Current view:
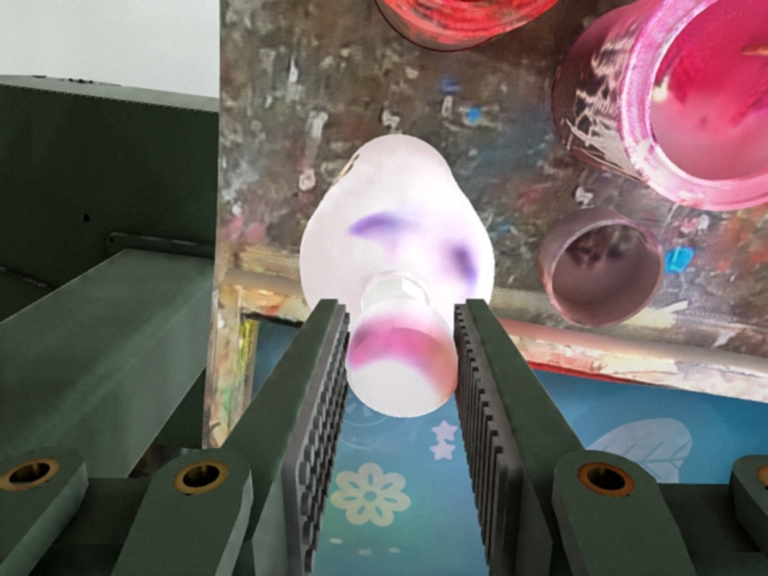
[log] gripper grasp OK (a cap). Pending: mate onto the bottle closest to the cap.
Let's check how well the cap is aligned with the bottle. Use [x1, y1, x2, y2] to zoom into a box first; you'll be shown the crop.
[280, 150, 510, 380]
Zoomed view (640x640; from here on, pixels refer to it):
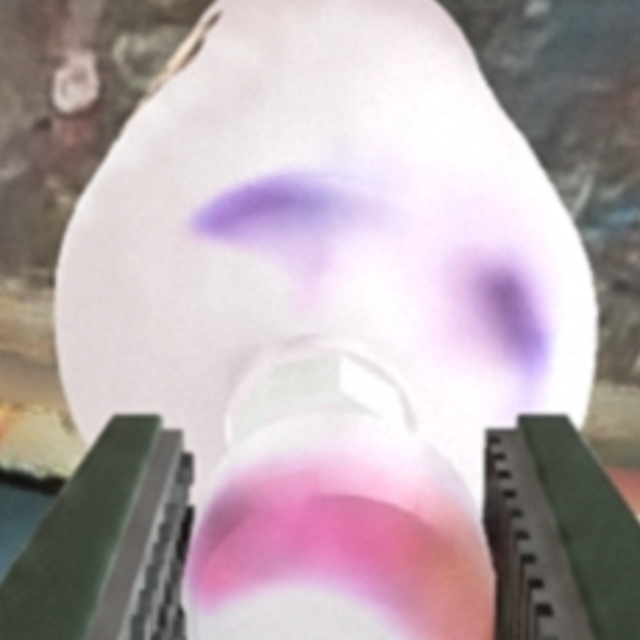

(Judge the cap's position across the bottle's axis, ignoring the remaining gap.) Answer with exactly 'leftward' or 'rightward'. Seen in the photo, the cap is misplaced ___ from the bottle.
rightward

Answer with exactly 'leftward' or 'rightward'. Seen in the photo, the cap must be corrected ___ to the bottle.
leftward

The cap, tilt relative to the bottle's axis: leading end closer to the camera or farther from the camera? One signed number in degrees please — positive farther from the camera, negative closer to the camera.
2

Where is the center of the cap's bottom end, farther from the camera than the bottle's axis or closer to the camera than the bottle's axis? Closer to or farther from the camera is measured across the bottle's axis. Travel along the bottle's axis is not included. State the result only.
Closer
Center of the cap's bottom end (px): [338, 542]
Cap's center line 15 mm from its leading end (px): [338, 618]
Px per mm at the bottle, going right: 8.4
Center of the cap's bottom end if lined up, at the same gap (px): [311, 624]
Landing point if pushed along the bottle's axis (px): [341, 407]
